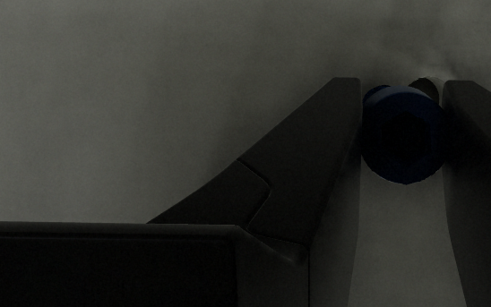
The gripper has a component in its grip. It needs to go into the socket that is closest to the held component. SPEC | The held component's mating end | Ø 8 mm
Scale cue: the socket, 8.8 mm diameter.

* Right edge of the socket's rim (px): (454, 102)
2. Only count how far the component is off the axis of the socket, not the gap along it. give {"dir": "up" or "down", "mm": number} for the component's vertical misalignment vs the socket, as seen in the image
{"dir": "down", "mm": 0.8}
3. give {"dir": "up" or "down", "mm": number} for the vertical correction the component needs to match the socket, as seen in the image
{"dir": "up", "mm": 0.8}
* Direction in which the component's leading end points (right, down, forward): [-0.06, -0.07, 1.00]
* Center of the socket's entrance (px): (428, 102)
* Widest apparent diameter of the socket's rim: 52 px
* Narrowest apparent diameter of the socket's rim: 50 px
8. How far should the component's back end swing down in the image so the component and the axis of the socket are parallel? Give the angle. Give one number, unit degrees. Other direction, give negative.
-5
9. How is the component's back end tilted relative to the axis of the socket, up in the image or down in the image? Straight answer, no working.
Down
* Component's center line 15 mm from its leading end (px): (394, 122)
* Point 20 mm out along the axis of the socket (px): (451, 109)
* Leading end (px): (383, 108)
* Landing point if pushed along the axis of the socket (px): (382, 107)
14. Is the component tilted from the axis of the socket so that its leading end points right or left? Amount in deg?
0 degrees
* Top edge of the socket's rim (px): (428, 76)
